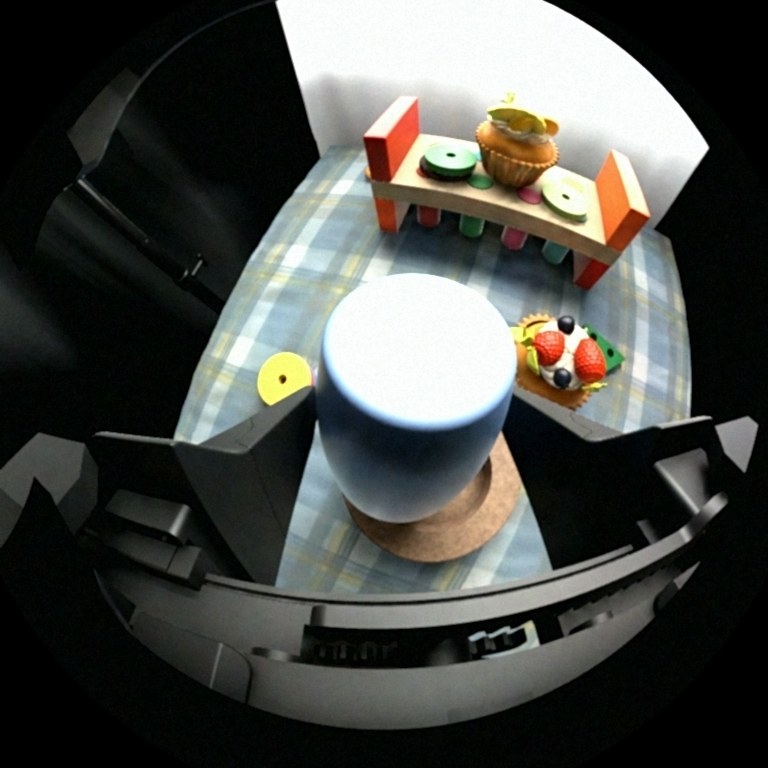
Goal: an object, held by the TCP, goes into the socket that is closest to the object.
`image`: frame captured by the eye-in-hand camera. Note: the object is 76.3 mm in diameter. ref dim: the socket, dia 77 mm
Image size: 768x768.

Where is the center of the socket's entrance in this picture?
[433, 474]
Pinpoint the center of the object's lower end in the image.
[399, 456]
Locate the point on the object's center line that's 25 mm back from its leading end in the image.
[402, 441]
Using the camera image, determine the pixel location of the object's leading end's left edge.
[333, 453]
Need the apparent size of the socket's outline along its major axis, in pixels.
120
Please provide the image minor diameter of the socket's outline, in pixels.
117
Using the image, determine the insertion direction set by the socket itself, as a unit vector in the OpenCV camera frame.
[0.11, 0.24, 0.97]
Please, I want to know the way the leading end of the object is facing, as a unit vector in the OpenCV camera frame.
[-0.01, 0.51, 0.86]
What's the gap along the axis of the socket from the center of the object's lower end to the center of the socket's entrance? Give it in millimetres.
Hard to tell when looking along the axis: probably 14 to 34 mm. A look from the side would help.
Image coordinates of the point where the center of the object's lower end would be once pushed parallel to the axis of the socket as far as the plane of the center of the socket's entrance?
[401, 455]
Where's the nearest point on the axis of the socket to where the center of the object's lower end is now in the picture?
[435, 476]
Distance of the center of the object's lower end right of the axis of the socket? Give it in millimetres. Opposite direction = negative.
-20.0
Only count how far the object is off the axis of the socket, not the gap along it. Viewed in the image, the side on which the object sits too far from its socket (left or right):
Left
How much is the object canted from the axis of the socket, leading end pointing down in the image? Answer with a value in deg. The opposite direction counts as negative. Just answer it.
17
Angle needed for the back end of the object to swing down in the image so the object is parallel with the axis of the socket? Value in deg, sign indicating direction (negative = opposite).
17
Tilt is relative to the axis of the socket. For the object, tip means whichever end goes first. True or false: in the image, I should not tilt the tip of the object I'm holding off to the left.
True
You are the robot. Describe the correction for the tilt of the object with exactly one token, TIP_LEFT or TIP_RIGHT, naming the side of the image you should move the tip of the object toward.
TIP_RIGHT
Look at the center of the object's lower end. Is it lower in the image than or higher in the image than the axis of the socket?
Higher
